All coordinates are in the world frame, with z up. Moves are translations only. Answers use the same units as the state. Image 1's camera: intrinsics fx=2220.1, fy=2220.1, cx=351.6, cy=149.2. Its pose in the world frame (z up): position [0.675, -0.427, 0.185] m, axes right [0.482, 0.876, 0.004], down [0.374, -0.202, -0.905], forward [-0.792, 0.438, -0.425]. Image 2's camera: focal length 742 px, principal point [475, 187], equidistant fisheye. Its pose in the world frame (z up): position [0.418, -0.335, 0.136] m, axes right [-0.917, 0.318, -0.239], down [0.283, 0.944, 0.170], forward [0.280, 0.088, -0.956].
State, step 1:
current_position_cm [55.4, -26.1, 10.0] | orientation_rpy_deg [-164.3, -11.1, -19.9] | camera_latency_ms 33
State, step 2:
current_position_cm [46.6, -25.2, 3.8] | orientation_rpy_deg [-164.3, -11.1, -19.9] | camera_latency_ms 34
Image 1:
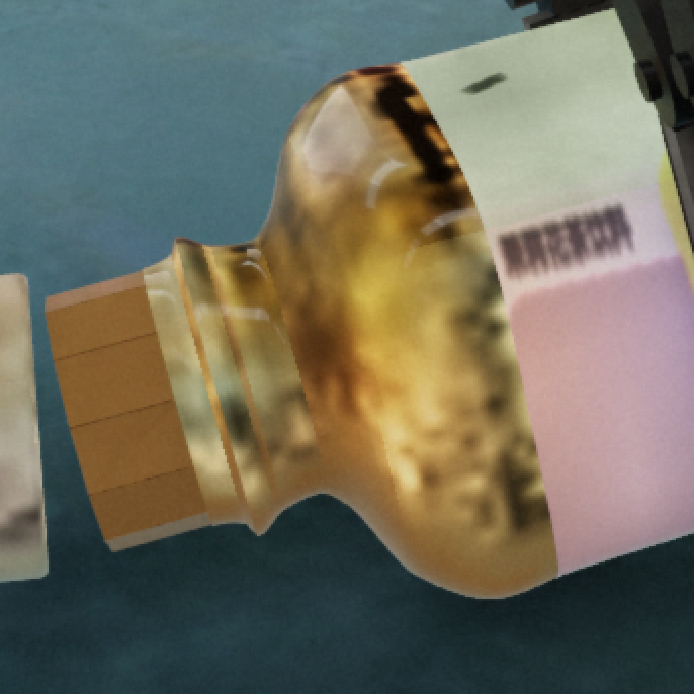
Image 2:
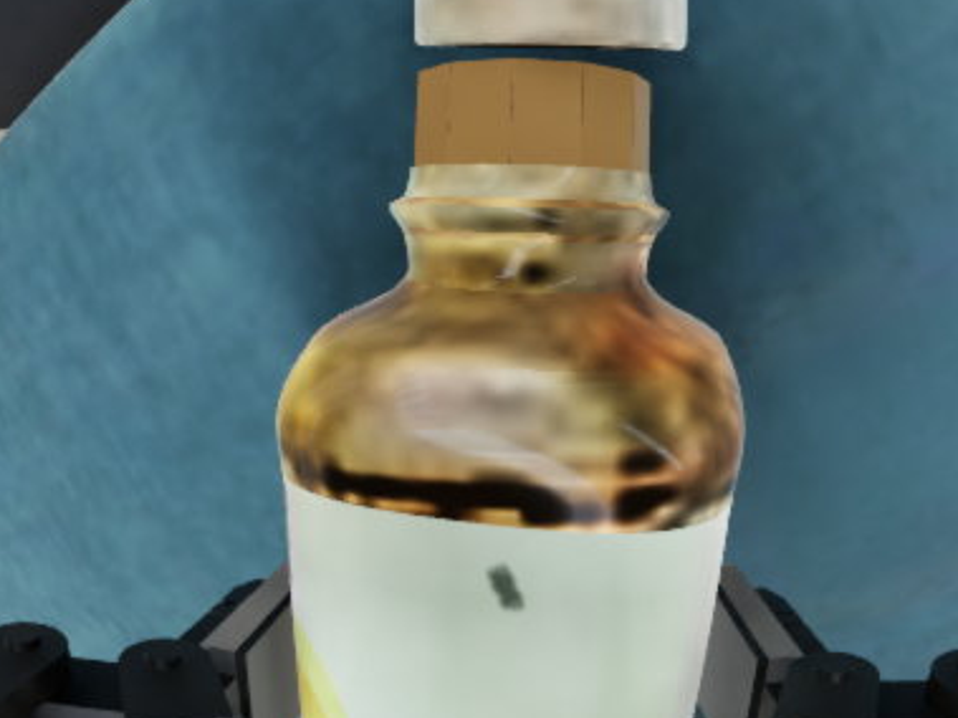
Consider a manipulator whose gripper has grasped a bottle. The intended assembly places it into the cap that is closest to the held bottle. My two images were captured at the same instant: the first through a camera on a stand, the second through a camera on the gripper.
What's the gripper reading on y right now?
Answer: -25.2
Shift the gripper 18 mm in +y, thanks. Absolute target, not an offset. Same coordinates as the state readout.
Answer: [46.6, -23.4, 3.8]
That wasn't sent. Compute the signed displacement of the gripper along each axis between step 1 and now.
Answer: [-8.8, 0.9, -6.2]
